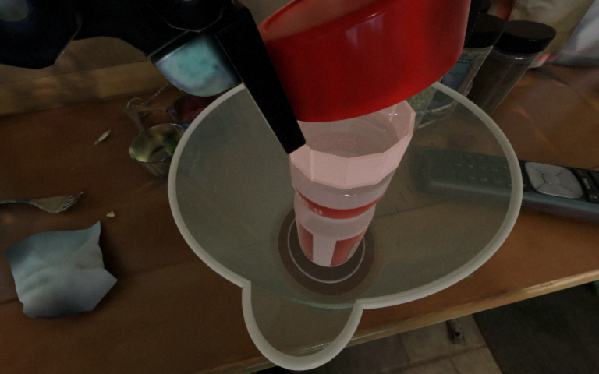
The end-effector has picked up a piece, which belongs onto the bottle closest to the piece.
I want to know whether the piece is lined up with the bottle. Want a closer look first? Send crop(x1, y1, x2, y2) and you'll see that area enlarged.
crop(230, 0, 570, 340)
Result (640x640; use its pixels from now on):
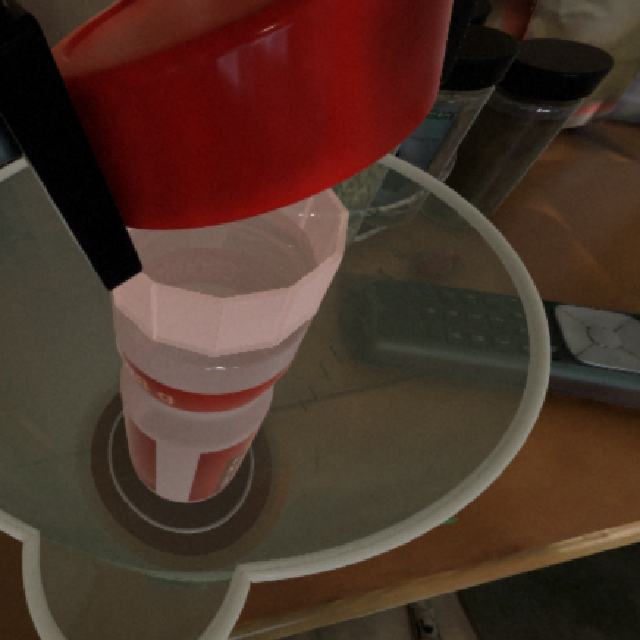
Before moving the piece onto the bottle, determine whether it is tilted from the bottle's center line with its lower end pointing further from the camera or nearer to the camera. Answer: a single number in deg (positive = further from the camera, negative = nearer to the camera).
-3
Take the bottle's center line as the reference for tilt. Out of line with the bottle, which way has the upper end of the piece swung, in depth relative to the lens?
Away from the lens
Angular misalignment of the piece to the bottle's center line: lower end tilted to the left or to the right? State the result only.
Right
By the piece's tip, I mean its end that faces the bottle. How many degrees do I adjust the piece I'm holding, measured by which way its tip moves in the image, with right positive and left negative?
-18°
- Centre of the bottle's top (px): (220, 211)
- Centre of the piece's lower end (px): (234, 129)
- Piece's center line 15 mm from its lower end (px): (215, 20)
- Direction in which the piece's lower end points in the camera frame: [0.36, 0.62, 0.70]
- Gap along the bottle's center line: 15.8 mm
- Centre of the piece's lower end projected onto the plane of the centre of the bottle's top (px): (222, 210)
